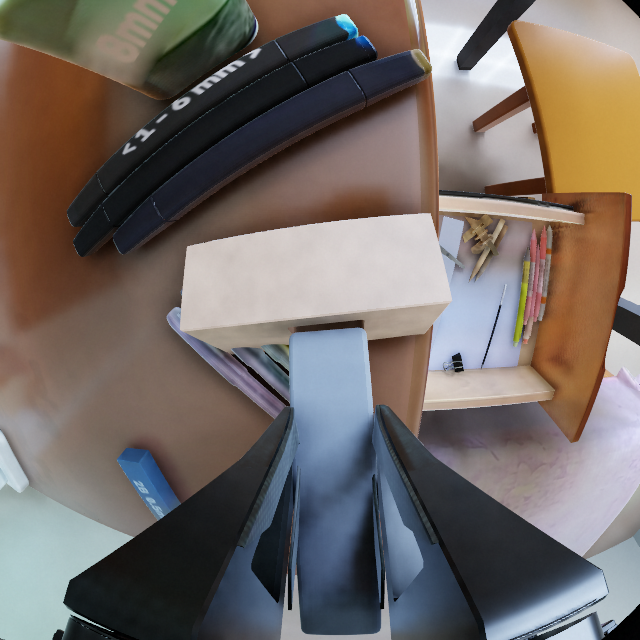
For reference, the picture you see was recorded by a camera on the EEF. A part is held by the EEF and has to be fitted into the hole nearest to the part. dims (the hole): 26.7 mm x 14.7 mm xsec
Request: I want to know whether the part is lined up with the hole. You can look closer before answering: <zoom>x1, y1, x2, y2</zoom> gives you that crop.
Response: <zoom>140, 280, 500, 640</zoom>
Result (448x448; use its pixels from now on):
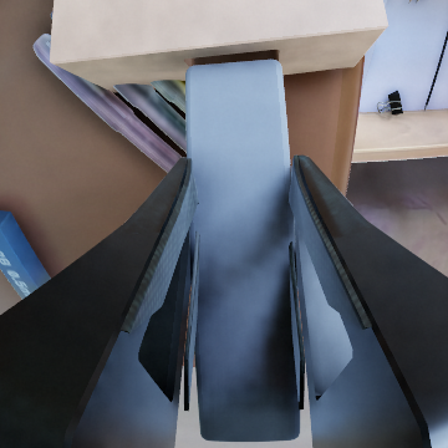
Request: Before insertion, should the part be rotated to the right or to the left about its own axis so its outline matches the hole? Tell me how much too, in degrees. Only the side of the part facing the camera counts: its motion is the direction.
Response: 0.5 deg left
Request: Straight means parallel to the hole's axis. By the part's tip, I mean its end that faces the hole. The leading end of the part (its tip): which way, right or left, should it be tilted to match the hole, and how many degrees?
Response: Left, 1.6°
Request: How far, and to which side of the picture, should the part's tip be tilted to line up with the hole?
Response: 1.6° to the left
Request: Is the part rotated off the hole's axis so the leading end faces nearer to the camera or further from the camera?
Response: Further
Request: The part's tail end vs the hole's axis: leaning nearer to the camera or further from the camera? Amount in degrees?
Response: 5.9 deg nearer
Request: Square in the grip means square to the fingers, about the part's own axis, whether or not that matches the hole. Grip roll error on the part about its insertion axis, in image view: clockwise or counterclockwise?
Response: counterclockwise
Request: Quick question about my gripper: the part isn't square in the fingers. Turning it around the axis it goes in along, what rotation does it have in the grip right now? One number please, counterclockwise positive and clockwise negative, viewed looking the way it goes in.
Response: 4.6°
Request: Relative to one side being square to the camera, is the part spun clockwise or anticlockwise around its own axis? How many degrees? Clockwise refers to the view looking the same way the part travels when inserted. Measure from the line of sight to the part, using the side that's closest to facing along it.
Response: 4.2 deg anticlockwise
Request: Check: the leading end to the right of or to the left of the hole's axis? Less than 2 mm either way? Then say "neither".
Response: neither
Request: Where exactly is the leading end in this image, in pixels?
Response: (234, 69)
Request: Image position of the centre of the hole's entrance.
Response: (233, 60)
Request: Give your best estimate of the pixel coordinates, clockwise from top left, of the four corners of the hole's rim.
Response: (182, 59), (279, 48), (278, 62), (192, 71)
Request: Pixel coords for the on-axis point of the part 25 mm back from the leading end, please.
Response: (239, 158)
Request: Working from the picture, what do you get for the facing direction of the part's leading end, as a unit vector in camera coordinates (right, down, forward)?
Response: [-0.04, -0.92, 0.38]
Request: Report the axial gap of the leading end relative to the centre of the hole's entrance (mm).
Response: 3.1
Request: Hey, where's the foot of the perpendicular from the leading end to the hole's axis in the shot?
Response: (233, 71)
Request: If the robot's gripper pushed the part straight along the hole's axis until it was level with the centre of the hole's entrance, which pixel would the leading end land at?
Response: (233, 58)
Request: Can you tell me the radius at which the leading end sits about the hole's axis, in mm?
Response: 2.3
